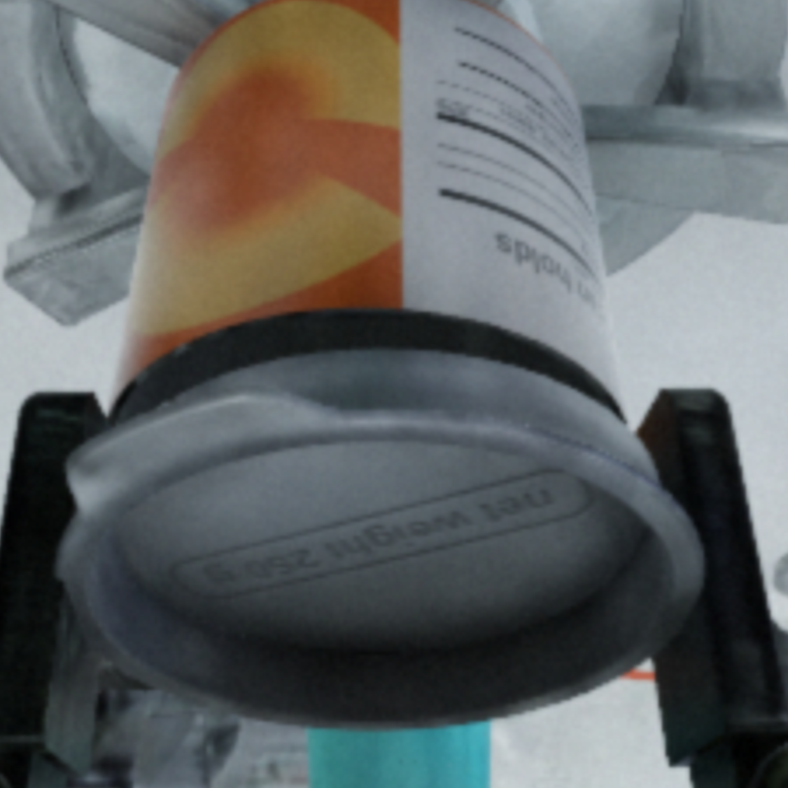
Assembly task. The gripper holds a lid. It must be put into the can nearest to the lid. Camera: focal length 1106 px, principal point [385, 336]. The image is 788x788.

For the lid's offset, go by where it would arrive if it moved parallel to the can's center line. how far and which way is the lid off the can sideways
1.5 mm right
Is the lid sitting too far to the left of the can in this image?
No
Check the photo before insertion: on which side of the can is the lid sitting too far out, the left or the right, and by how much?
The right, 1.5 mm
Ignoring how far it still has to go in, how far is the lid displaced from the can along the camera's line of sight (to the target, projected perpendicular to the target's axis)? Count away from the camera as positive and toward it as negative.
-10.8 mm
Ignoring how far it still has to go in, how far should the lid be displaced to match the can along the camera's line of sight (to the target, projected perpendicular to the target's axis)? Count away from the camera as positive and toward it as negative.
+10.8 mm
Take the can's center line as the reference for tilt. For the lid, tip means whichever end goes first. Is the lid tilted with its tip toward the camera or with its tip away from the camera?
It's tilted 4.1° with its tip away from the camera.
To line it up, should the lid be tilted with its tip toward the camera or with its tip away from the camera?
Tilt it 4.1° with its tip toward the camera.
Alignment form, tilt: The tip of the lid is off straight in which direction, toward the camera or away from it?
The tip is off straight by 4.1° away from the camera.
